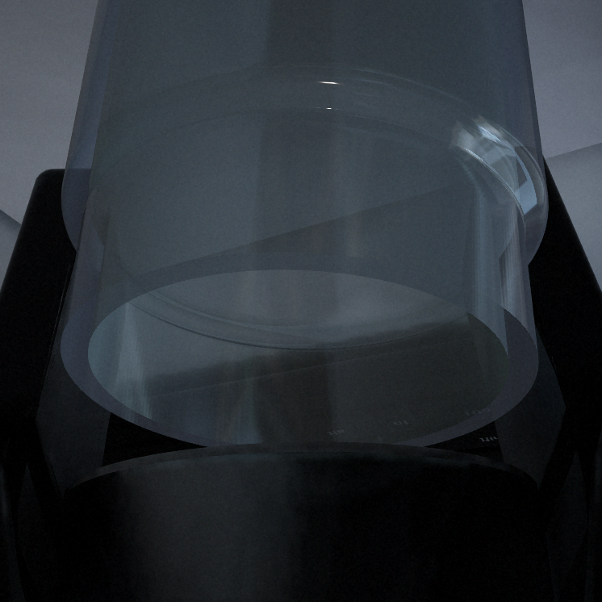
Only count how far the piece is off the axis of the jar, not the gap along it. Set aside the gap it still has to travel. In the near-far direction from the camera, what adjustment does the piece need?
Move it nearer the camera.

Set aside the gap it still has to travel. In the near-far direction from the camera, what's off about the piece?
It's too far from the camera.

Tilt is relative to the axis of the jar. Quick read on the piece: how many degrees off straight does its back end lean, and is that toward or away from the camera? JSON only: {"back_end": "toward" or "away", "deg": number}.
{"back_end": "away", "deg": 7}

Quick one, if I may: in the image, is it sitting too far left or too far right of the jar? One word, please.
right

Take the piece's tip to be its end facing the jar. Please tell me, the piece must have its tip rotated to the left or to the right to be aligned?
To the right.

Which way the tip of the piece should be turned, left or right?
It should be turned to the right.
